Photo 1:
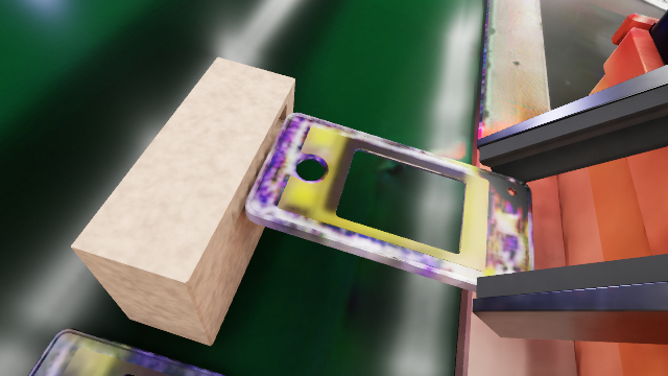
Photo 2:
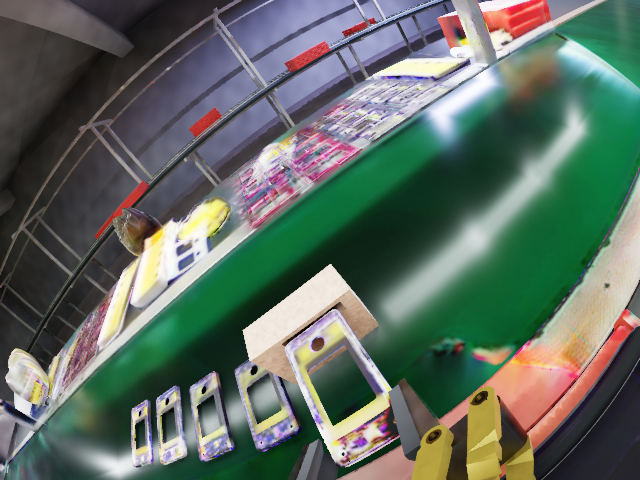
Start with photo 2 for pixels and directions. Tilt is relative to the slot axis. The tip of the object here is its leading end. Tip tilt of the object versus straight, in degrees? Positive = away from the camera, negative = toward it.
-1.6°
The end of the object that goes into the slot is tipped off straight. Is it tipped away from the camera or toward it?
toward
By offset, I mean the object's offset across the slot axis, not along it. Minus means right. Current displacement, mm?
3 mm
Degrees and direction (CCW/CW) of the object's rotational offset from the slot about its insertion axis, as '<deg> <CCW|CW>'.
1.7 CCW
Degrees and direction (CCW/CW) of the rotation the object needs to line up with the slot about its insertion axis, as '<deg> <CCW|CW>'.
1.7 CW
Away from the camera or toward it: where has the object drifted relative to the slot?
Toward it
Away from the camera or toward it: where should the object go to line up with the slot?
Away from it
